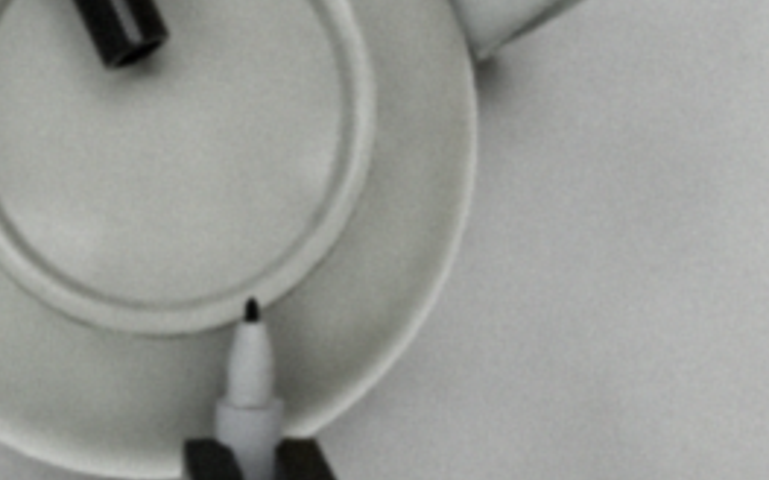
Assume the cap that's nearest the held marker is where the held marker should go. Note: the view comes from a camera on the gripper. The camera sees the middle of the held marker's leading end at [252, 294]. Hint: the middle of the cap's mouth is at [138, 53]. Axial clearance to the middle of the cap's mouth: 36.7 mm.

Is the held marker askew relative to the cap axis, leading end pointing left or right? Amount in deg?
right, 26.3°
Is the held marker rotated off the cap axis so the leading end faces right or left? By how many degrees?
right, 26.3°
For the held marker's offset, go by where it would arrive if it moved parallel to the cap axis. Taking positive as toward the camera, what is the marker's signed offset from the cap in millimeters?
-4.4 mm
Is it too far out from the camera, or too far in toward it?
Too far out from the camera, 4.4 mm.
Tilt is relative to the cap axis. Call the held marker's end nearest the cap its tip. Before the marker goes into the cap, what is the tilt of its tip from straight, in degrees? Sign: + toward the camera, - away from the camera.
+6.9°
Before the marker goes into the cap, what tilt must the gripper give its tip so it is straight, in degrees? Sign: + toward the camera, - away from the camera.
-6.9°
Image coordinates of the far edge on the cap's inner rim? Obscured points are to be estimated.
[140, 58]
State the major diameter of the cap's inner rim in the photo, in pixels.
55 px
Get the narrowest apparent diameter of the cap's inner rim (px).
11 px
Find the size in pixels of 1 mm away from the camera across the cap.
1.5
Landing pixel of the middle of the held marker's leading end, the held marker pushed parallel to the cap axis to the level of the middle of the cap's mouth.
[142, 58]
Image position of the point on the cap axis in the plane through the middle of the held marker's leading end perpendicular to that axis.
[251, 295]
